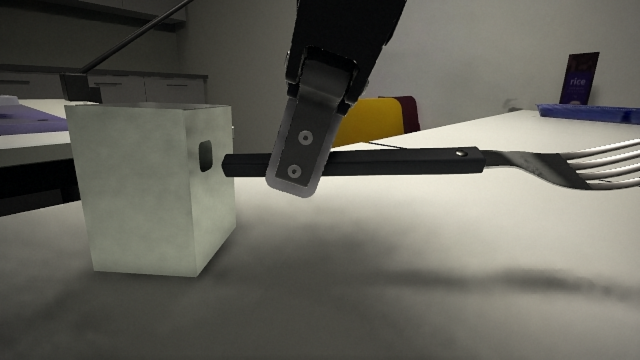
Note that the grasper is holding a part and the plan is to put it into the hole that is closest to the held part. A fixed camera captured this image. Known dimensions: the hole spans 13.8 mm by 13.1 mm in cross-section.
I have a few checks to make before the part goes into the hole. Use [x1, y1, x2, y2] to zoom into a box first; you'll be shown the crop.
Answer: [190, 110, 290, 210]
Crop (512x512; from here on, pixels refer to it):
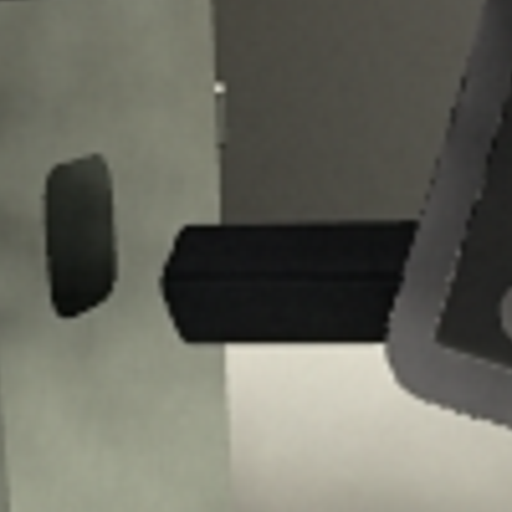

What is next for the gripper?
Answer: Swing the part's rear end 4.0° toward the bottom of the picture, pivoting on its leading end. Twist it 28.8° clockwise, as seen from its rear end. Shift the part 3.9 mm toward the top of the picture and 5.6 mm nearer to the camera. Then push it straight in.
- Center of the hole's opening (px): (82, 236)
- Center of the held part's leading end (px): (179, 285)
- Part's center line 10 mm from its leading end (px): (292, 283)
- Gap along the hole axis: 6.4 mm
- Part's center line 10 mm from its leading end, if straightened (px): (292, 291)
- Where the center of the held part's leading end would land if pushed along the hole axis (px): (107, 282)
